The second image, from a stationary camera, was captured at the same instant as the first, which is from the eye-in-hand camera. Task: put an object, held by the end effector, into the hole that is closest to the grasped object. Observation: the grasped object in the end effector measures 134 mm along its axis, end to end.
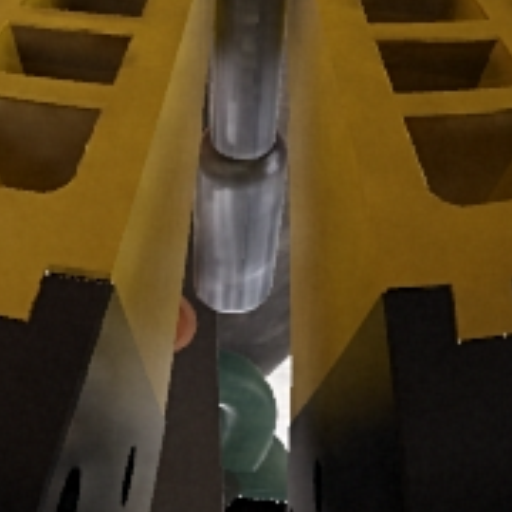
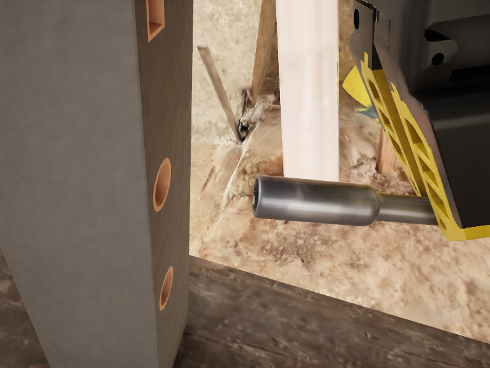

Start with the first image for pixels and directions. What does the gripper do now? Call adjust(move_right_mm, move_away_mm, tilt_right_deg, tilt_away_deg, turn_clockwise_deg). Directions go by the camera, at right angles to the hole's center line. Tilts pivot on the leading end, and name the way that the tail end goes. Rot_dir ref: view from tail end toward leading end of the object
adjust(-11.9, 6.6, 12, 2, 0)
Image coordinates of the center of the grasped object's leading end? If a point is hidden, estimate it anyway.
(232, 285)
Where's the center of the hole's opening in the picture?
(151, 318)
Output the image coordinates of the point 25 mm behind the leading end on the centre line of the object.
(236, 200)
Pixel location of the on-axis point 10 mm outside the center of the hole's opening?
(159, 297)
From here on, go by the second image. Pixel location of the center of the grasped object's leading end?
(255, 196)
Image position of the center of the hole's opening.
(162, 184)
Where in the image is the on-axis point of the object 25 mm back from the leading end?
(330, 201)
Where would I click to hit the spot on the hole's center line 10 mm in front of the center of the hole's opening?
(189, 189)
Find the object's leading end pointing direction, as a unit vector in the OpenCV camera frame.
[-0.99, -0.08, -0.13]
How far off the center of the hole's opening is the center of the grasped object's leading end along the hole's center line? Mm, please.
33.7 mm
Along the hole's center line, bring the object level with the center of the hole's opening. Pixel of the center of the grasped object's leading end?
(152, 177)
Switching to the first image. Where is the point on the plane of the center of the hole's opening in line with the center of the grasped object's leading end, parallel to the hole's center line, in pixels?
(193, 360)
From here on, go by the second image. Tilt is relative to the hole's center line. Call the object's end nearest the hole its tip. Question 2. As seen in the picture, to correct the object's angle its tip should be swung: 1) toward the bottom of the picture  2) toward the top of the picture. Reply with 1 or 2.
2
